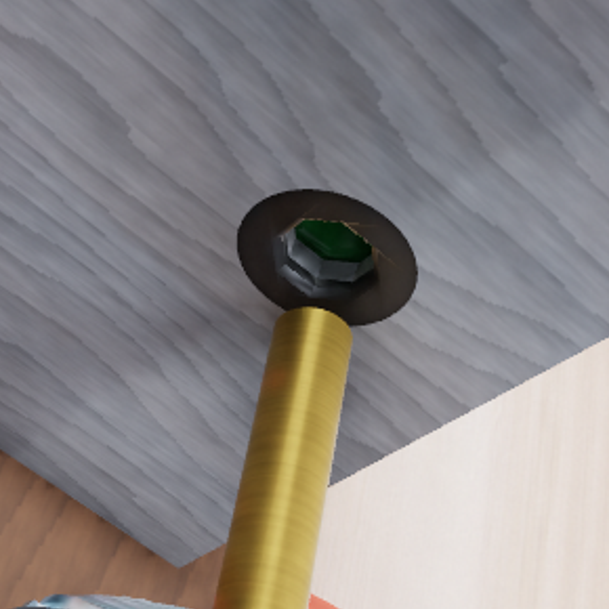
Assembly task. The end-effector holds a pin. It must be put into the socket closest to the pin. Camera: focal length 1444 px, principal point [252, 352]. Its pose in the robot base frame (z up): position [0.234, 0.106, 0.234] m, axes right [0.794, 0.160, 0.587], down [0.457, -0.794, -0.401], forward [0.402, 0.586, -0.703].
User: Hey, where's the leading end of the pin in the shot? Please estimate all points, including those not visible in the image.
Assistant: [313, 330]

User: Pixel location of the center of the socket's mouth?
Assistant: [326, 260]

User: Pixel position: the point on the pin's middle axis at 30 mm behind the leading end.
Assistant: [264, 585]

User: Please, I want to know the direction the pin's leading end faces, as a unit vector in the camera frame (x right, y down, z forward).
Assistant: [0.17, -0.74, 0.65]

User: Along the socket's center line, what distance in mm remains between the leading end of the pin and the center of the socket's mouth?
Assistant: 2.2 mm

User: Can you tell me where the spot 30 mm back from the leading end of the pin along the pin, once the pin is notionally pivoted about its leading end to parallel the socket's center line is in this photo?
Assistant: [221, 573]

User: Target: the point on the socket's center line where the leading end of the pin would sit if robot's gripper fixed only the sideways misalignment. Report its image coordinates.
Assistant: [320, 275]

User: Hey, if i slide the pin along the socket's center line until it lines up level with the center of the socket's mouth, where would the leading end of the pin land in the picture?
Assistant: [319, 315]

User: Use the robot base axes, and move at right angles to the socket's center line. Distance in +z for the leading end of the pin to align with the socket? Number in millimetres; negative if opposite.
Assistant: 6.6

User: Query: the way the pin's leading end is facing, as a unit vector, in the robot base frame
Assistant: [0.05, 1.00, -0.06]

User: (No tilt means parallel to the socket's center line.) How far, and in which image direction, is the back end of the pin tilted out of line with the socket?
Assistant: 7° to the right

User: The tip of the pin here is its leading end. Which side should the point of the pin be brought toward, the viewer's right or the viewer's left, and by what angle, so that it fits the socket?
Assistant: The viewer's right, 7°

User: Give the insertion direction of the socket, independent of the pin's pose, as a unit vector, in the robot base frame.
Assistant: [0.17, 0.99, 0.01]

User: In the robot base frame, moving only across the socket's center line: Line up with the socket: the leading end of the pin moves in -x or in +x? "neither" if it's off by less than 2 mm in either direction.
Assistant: -x

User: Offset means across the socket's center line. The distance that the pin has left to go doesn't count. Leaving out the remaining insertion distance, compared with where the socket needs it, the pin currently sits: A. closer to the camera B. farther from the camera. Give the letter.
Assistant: B

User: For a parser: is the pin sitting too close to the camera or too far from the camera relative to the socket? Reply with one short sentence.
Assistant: It is too far from the camera.

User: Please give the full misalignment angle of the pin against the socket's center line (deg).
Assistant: 7 deg
